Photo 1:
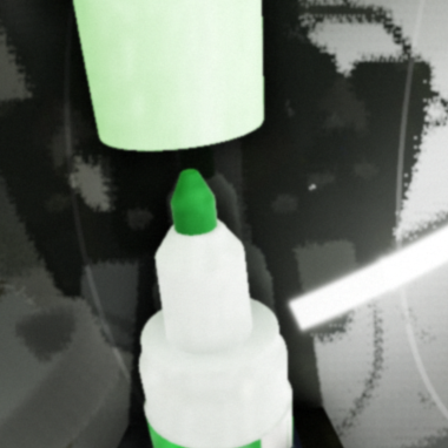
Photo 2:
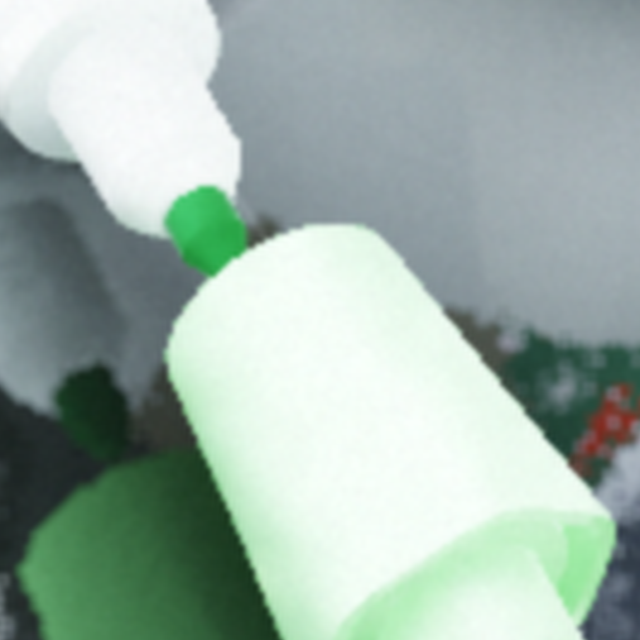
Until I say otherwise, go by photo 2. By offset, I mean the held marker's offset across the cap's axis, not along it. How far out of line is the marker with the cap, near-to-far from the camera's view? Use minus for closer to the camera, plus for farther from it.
+0.9 mm
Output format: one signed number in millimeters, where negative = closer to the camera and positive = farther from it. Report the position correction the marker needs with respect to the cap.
-0.9
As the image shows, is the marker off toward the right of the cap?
No
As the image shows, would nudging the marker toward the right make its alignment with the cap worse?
No
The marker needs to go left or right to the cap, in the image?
Right
